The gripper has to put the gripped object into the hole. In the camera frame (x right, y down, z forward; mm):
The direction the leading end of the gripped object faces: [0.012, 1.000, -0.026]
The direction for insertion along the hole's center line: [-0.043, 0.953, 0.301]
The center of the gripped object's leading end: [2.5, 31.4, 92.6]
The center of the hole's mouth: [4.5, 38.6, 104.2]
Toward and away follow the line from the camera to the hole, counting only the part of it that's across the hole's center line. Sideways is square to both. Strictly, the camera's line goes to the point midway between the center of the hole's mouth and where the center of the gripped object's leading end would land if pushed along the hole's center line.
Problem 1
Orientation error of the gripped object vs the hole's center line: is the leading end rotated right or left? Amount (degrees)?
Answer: Right, 4 deg
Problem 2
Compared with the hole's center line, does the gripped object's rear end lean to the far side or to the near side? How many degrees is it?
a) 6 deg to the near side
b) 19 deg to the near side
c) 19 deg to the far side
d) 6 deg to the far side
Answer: c
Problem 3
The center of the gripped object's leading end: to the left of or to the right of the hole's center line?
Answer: Left
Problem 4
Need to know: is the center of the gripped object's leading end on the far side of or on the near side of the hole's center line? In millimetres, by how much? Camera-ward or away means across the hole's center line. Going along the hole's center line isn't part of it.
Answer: Near side, 9.1 mm
